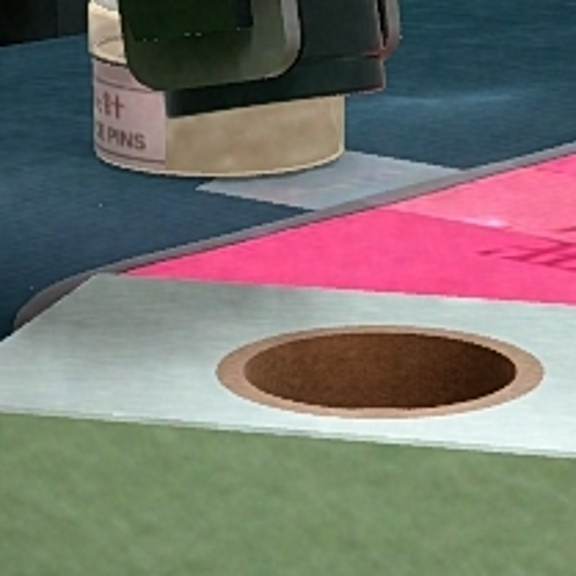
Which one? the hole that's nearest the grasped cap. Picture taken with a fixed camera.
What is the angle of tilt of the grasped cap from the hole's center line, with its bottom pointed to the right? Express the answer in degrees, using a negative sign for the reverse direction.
7

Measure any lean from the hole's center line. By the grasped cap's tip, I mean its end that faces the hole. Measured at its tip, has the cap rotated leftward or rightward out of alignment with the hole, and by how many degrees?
Rightward, 7°

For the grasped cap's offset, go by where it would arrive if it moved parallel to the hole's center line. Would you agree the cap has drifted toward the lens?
No

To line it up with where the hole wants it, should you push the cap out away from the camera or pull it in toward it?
Pull in

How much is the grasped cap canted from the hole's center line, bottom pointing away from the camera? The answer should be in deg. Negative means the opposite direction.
-12

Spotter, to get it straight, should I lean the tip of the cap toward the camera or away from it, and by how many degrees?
Away from the camera, 12°
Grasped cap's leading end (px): (276, 106)
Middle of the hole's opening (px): (379, 369)
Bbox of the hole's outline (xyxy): [243, 332, 516, 410]
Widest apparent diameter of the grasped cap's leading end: 221 px
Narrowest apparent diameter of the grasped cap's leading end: 3 px
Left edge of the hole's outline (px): (242, 370)
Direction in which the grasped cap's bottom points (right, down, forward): [0.12, 0.99, 0.08]
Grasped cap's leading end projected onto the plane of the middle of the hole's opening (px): (278, 328)
